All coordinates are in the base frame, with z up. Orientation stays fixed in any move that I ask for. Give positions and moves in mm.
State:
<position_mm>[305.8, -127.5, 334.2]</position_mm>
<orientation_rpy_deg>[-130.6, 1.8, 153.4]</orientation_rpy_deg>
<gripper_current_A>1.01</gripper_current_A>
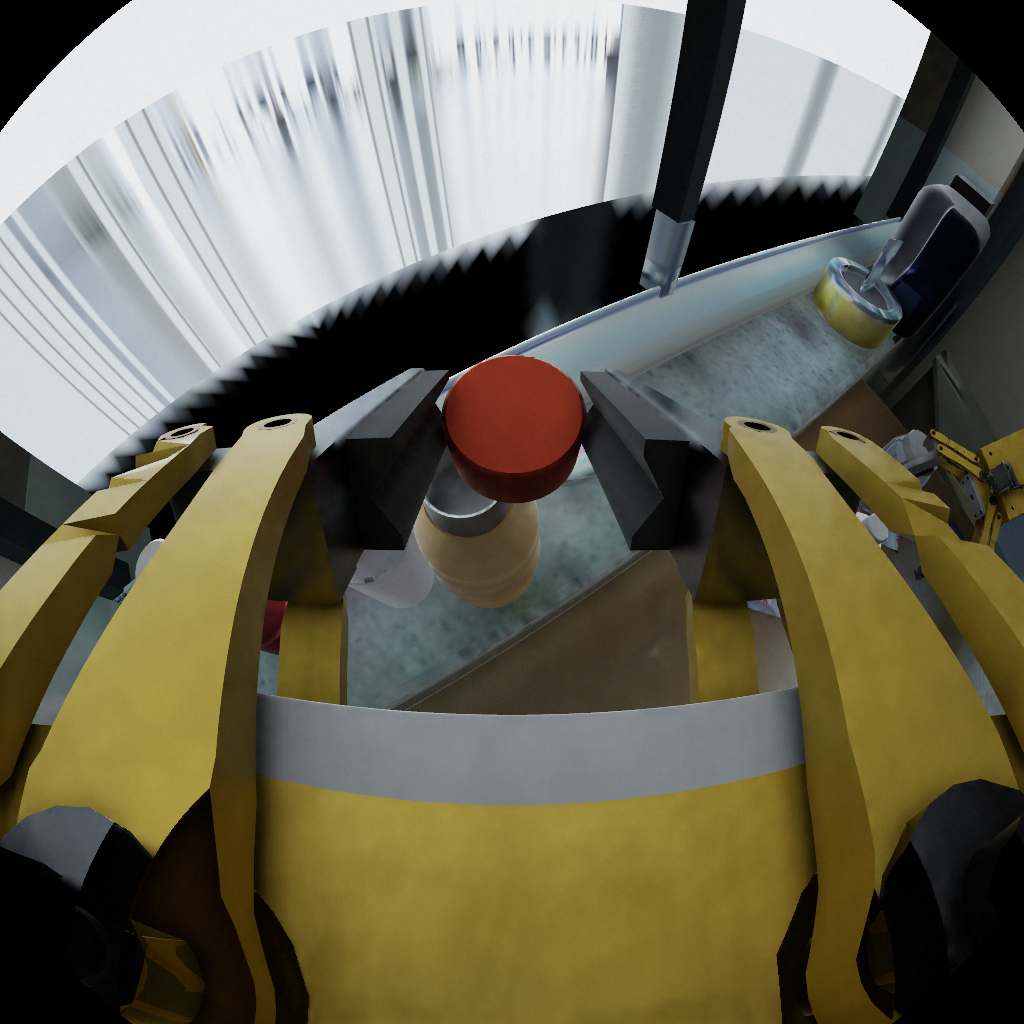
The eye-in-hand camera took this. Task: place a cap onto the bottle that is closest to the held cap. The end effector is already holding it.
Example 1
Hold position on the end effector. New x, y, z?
[305.8, -127.5, 334.2]
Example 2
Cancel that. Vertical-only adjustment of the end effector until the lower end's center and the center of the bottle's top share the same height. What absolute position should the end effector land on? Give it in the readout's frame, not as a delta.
[305.8, -127.5, 306.4]
